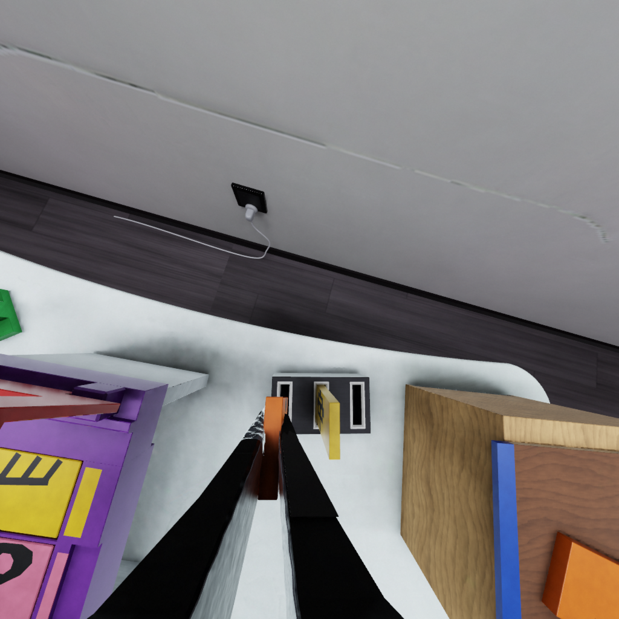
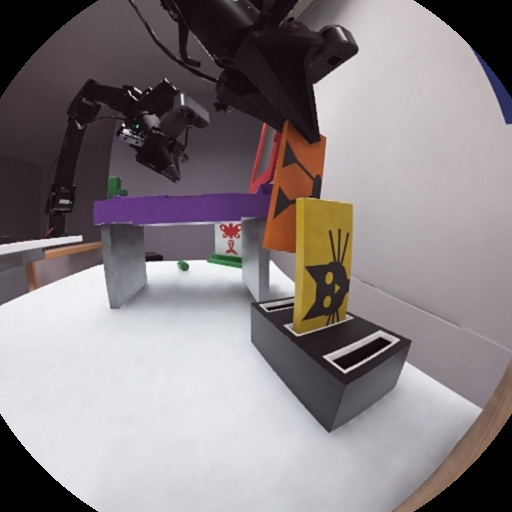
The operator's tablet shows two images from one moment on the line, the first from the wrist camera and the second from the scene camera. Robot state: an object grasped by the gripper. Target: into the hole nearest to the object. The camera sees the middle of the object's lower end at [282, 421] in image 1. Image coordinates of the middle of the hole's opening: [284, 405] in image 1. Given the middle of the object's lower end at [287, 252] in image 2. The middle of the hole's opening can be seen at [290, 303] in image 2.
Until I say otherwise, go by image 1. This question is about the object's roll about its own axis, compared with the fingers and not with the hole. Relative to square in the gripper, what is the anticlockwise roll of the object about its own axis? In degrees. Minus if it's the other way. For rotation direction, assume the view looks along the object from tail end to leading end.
-1
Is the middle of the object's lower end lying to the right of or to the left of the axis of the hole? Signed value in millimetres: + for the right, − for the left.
0
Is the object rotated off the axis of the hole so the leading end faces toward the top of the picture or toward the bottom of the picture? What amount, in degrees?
12° down
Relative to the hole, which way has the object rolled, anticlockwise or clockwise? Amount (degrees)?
1° clockwise
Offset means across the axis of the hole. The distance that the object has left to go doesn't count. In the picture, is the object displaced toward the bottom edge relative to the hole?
Yes
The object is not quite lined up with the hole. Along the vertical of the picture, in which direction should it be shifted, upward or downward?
Upward
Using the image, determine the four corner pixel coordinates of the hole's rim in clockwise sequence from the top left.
[279, 383], [290, 383], [289, 427], [277, 427]
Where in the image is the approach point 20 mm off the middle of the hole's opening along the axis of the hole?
[283, 411]
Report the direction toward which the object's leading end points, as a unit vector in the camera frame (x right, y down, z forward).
[-0.07, 0.36, 0.93]
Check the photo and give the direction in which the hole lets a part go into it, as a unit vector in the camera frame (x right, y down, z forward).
[-0.08, 0.16, 0.98]
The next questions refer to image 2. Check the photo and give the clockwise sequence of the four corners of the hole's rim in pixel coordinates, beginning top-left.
[262, 305], [307, 297], [316, 301], [268, 310]
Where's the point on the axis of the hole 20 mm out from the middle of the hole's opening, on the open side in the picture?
[291, 275]
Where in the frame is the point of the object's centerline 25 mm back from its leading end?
[294, 214]
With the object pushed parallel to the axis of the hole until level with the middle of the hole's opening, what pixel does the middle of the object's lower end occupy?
[286, 303]
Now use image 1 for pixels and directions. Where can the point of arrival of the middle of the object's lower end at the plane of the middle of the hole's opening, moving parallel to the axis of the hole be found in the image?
[283, 408]
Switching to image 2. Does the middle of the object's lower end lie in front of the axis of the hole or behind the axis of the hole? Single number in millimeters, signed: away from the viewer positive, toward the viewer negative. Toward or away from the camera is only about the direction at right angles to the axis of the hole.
-1
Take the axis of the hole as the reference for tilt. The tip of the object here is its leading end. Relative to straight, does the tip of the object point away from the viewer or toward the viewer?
toward
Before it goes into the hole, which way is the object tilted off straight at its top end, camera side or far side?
Far side
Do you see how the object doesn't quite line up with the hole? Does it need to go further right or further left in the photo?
It needs to go further right.
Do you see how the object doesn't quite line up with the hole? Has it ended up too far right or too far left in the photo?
It's ended up too far left.
